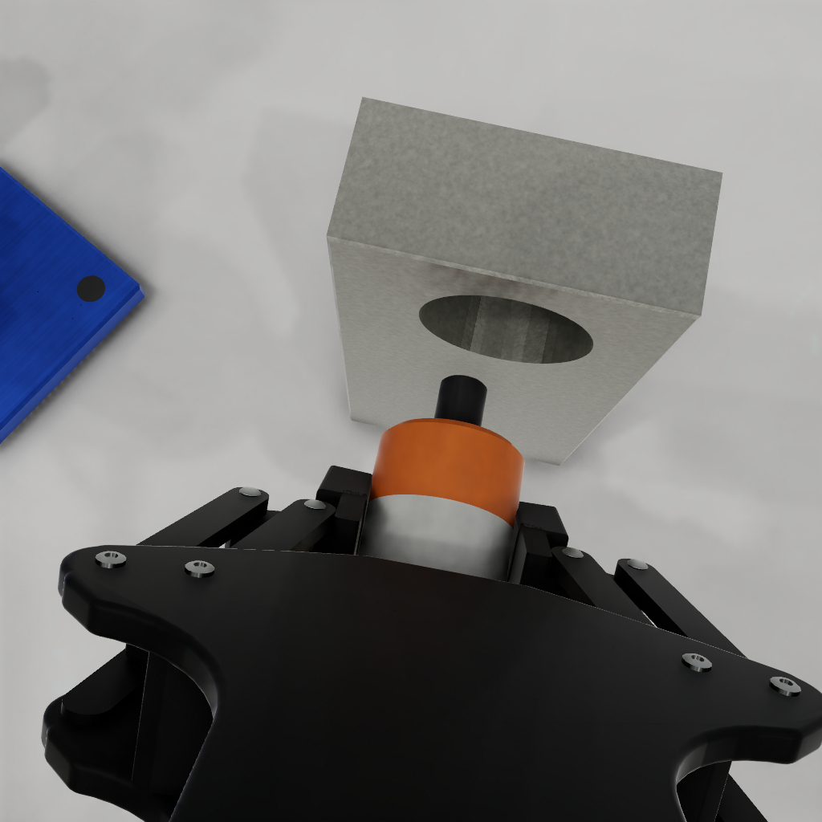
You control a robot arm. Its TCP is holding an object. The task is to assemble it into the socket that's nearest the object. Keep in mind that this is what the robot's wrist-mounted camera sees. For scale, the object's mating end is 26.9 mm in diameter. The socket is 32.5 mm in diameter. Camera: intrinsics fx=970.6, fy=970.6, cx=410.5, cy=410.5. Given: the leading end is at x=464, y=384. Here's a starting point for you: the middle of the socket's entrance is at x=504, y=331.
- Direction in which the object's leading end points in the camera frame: [0.18, -0.89, 0.41]
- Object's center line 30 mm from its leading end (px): x=437, y=533
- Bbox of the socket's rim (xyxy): [418, 295, 592, 363]
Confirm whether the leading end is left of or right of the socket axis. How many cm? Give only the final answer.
Left, 0.5 cm
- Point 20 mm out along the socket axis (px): x=483, y=435
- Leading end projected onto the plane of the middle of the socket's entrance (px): x=473, y=339
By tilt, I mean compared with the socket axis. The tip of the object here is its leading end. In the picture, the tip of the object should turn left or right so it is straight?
right
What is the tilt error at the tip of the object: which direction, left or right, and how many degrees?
Left, 2°
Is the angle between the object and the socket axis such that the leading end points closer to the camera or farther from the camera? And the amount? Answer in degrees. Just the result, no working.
Farther, 10°
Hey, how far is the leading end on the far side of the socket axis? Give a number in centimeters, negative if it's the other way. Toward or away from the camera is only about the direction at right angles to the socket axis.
0.8
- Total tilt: 10°
